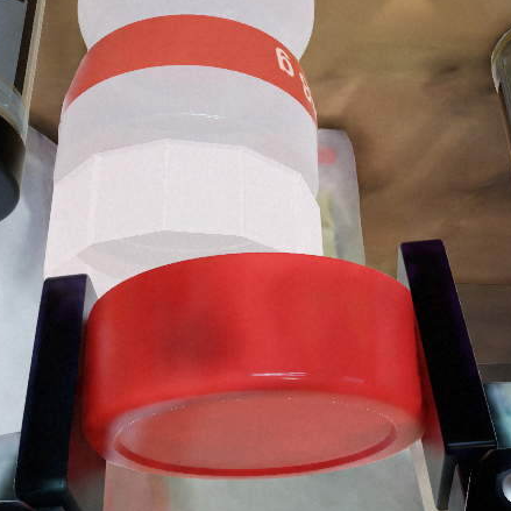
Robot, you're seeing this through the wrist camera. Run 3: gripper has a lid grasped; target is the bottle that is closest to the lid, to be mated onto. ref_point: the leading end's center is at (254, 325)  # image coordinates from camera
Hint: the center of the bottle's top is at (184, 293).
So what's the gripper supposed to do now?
Move the lid 0.0119 m to the left and 0.0023 m further from the camera. Then guide it straight on.
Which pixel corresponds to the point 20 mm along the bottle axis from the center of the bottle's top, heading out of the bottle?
(181, 408)
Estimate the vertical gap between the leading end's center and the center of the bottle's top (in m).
0.0069 m
